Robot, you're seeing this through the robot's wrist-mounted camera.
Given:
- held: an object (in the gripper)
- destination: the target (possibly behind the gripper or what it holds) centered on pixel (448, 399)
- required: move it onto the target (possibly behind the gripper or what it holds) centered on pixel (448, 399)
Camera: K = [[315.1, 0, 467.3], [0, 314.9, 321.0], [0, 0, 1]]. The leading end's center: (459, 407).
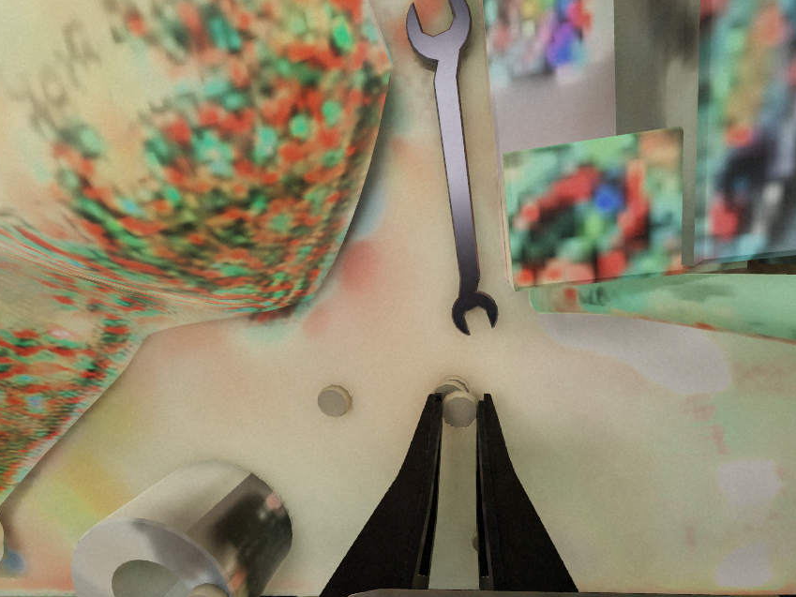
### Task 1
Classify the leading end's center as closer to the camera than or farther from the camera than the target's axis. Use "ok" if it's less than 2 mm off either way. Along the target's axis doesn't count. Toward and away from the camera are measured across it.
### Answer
ok
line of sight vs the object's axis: 28°
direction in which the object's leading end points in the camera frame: [-0.01, -0.22, 0.98]
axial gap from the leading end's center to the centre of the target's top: 3.0 mm
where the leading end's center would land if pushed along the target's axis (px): (460, 404)
